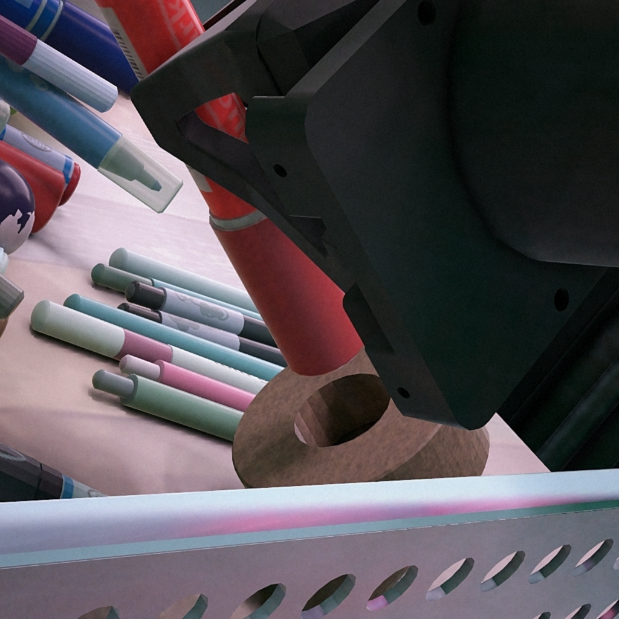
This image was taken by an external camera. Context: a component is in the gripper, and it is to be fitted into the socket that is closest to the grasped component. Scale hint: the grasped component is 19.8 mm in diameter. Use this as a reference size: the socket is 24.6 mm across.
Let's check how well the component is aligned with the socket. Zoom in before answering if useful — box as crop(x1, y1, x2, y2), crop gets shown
crop(190, 170, 500, 480)
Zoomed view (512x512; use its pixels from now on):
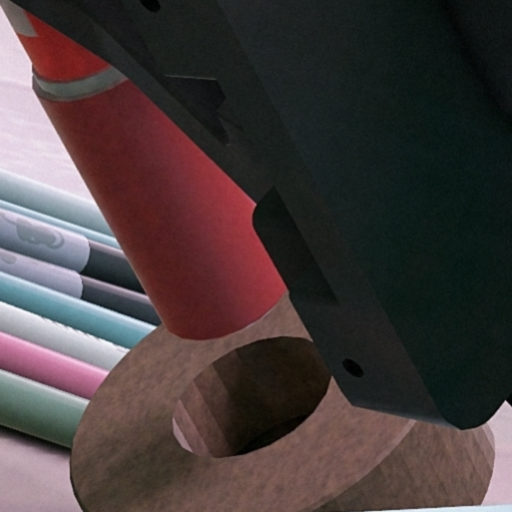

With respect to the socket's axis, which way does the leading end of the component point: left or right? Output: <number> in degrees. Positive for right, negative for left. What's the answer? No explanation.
0

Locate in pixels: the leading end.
(229, 296)

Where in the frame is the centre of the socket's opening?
(251, 395)

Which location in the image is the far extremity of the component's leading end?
(210, 262)

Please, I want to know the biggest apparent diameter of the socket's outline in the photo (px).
172 px

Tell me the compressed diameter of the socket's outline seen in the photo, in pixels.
100 px

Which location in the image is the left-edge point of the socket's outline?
(175, 437)

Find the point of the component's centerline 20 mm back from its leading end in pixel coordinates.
(171, 188)

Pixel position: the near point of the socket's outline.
(276, 441)

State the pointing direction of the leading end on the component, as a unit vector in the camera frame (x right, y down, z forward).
[0.40, 0.74, 0.54]

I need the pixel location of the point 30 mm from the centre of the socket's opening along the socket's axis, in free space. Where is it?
(166, 239)

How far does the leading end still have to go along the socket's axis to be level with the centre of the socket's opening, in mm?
17 mm

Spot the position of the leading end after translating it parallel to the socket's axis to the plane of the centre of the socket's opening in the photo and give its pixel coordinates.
(277, 385)

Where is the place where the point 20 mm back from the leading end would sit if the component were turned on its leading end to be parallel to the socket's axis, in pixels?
(170, 188)
